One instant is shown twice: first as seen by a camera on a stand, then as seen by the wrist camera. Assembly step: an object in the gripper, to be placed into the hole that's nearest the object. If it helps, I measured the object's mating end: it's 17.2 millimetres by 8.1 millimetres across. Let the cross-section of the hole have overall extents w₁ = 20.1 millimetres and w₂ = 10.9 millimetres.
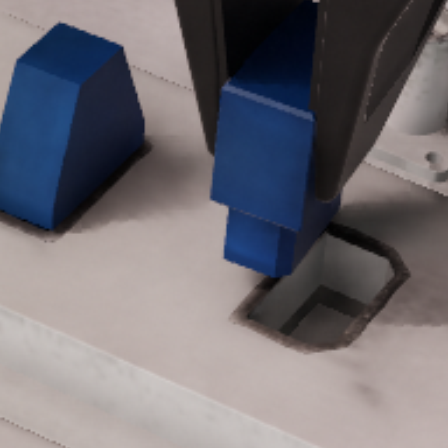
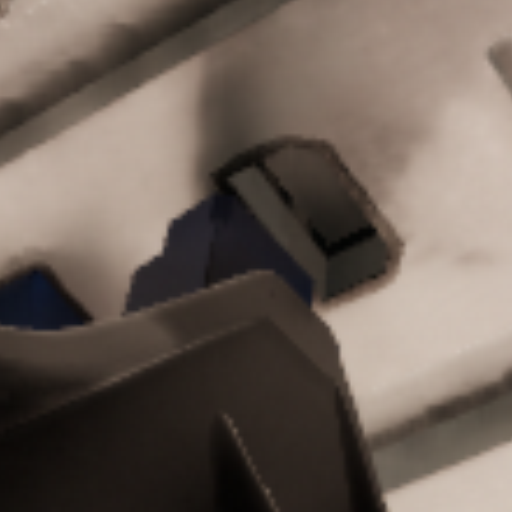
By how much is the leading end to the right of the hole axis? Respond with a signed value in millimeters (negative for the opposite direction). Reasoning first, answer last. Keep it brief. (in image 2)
Leading end at (246, 256), hole at (315, 222)
Gap along the axis ≈ 4.0 mm
Pushed straight in, it lands at (249, 236)
Its miss has a component of 64.1 px left
Scale that way ≈ 8.88 px/mm
Offset = 64.1 / 8.88 = 7.2 mm
Final answer: -7.2
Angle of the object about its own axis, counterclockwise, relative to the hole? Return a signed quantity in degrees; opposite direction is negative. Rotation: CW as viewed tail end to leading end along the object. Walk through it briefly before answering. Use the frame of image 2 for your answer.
Across its leading end, its midline runs from (196, 204) to (294, 306)
Matched to the hole, that would run from (201, 201) to (288, 309)
So it's rolled about 5° counterclockwise
Final answer: +5
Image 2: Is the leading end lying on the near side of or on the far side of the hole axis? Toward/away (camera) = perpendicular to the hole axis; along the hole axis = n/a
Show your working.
Image 2: leading end at (246, 256), hole at (315, 222)
Image 1: leading end at (284, 229), hole at (326, 289)
Let g be the gap along the axis, d the offset away from image 2's camera, and s the offset to the right in image 2
s ≈ -7.2 mm
In image 2 it looks 4.4 mm out along the axis: 0.56 g + 0.83 d + 0.03 s = 4.4
In image 1 it looks 6.3 mm out along the axis: 0.77 g - 0.29 d - 0.57 s = 6.3
Solving: g = 3.9 mm, d = 2.9 mm
Final answer: Far side
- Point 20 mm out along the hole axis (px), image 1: (345, 156)
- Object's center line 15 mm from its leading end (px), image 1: (296, 130)
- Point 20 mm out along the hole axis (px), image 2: (305, 334)
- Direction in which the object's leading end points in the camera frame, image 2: [0.11, -0.48, 0.87]
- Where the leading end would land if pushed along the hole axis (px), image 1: (281, 255)
